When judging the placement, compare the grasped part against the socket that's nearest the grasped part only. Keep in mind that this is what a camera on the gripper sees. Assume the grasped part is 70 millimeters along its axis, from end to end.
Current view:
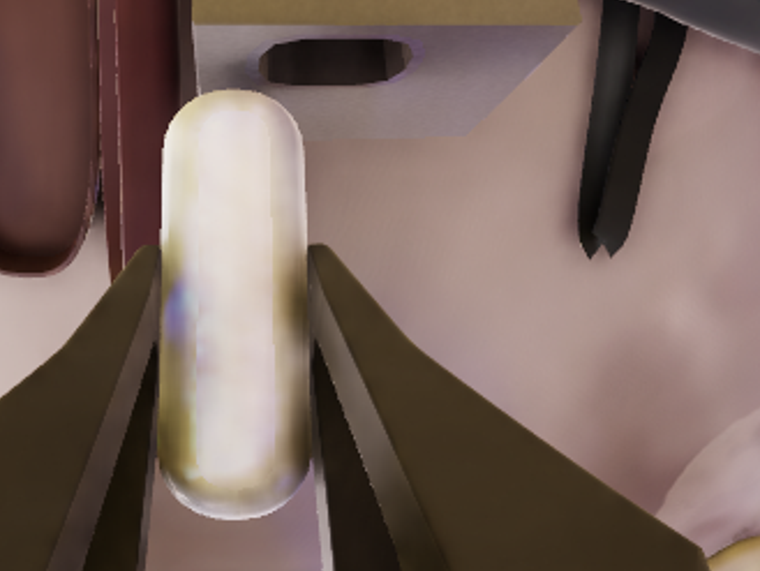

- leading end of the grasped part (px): (232, 95)
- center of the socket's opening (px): (335, 63)
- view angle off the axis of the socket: 67 deg
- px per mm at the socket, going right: 6.0
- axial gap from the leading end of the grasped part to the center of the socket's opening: 2.9 mm
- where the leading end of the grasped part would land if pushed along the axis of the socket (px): (232, 80)
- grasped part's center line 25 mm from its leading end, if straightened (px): (233, 239)

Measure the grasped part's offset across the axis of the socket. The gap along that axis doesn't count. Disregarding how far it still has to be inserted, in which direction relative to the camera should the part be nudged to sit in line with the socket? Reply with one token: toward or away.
toward

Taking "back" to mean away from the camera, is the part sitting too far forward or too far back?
too far back

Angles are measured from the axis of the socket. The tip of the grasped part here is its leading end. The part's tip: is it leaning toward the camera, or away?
away
